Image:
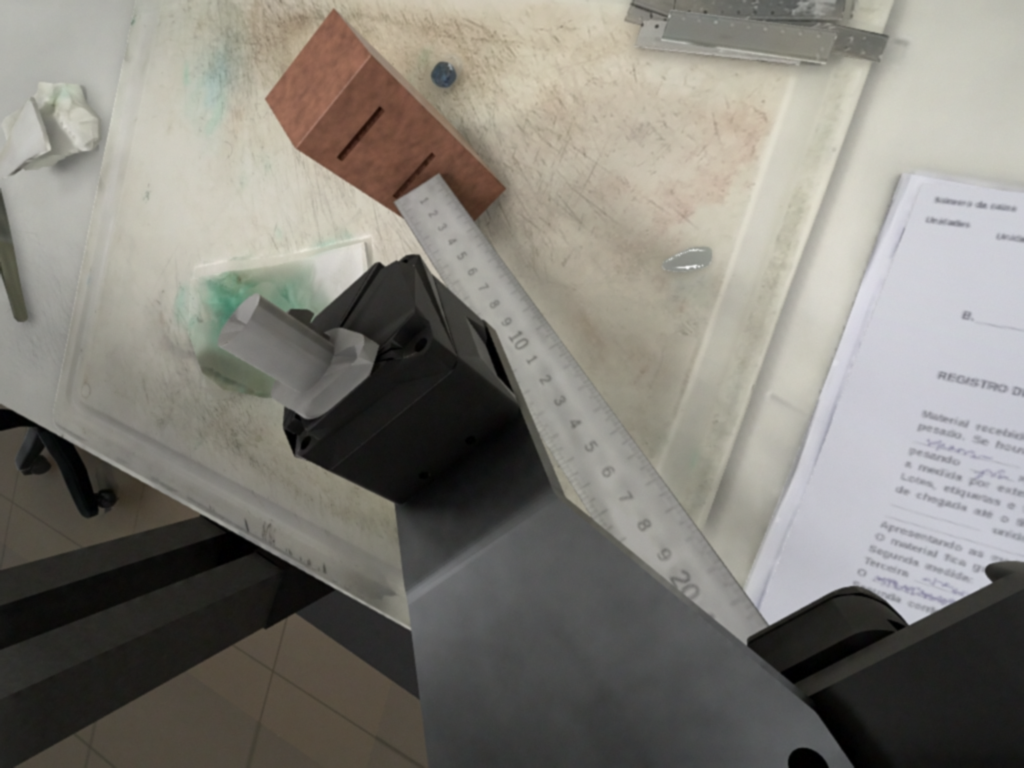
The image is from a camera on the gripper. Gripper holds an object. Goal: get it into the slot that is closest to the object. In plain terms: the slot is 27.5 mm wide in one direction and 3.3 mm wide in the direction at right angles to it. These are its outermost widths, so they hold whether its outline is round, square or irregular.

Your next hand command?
Swing the object's rear end 5° farther from the camera, pivoting on its leading end. Twist it 18° counterclockwise, as seen from its rear end. Shift the object 2 mm right. Then guide it straight in.

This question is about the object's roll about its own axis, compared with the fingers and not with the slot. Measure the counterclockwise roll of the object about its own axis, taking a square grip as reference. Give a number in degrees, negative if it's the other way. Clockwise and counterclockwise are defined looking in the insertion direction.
-15

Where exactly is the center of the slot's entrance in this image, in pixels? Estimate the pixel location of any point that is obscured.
(413, 176)

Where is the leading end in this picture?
(416, 188)

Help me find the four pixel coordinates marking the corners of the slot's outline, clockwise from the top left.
(431, 152), (435, 155), (396, 199), (392, 196)

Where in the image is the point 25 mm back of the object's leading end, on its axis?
(438, 220)

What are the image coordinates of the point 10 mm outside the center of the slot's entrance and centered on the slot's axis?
(423, 189)

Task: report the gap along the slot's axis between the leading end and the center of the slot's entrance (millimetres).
7

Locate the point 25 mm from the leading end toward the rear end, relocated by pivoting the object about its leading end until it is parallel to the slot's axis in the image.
(441, 222)

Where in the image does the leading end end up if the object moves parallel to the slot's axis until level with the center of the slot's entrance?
(410, 179)

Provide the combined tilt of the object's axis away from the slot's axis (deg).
5
